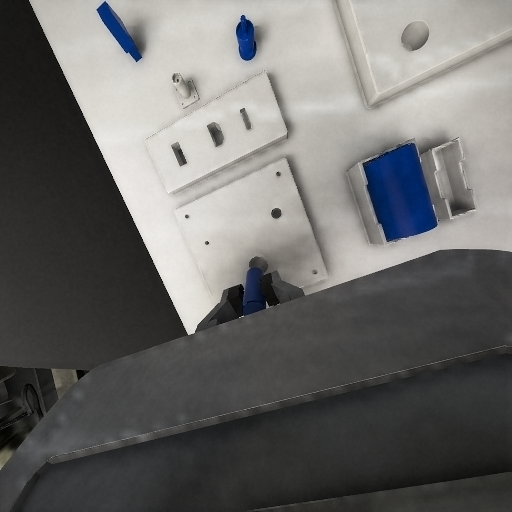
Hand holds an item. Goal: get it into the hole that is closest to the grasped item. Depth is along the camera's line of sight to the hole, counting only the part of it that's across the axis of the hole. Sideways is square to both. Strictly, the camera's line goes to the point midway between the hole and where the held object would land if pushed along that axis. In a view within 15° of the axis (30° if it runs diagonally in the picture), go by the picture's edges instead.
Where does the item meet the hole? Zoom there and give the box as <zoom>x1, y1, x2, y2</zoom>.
<zoom>200, 240, 300, 340</zoom>
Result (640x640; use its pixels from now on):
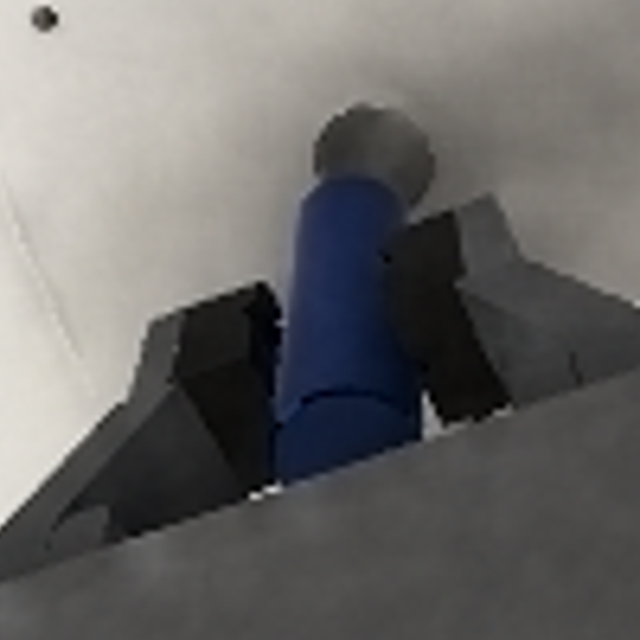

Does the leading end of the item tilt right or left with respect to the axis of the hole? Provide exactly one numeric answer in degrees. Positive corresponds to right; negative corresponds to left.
-11

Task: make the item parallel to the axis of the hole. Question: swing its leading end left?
No

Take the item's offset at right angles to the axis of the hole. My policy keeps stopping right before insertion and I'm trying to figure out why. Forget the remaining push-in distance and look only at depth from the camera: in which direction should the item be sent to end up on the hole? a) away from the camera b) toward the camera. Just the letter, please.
b

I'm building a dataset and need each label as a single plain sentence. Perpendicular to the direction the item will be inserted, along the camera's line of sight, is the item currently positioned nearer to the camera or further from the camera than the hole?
It is positioned further from the camera.

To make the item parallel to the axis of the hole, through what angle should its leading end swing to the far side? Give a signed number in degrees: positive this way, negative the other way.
9

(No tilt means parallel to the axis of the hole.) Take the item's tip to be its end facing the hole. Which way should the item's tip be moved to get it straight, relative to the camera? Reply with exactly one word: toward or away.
away
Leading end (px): x=352, y=224
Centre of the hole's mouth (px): x=372, y=164
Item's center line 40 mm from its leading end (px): x=348, y=399

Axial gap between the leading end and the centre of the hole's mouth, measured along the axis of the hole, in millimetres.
Can't tell exactly from nearly end-on: about 0 to 10 mm. A look from the side would settle it.
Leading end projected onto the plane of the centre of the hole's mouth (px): x=354, y=219
